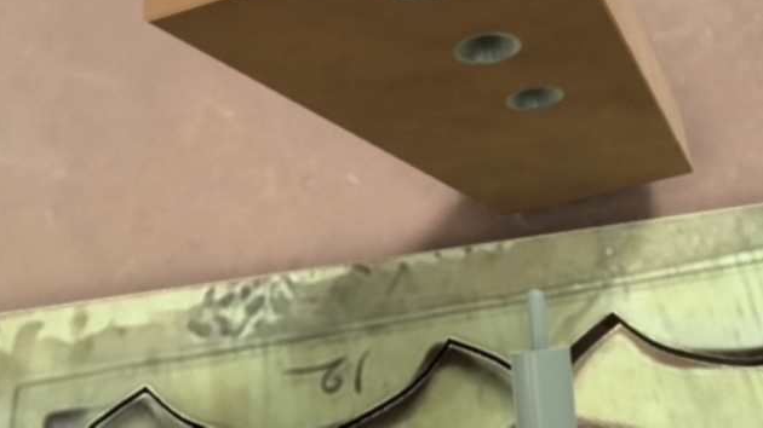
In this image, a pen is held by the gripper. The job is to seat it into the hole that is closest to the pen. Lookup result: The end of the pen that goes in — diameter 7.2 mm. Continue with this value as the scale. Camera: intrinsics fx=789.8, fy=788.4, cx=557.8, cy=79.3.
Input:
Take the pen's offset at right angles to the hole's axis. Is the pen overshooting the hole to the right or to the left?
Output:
right
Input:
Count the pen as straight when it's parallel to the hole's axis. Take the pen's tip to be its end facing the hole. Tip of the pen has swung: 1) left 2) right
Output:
2
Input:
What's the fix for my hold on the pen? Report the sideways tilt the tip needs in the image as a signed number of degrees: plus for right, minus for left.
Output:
-3.3°
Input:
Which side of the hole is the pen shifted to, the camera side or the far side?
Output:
The camera side, 2 mm.
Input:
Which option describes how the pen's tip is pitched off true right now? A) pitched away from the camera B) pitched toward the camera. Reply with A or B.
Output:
B
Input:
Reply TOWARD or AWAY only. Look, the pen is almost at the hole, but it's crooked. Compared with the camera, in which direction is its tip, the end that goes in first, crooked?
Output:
TOWARD
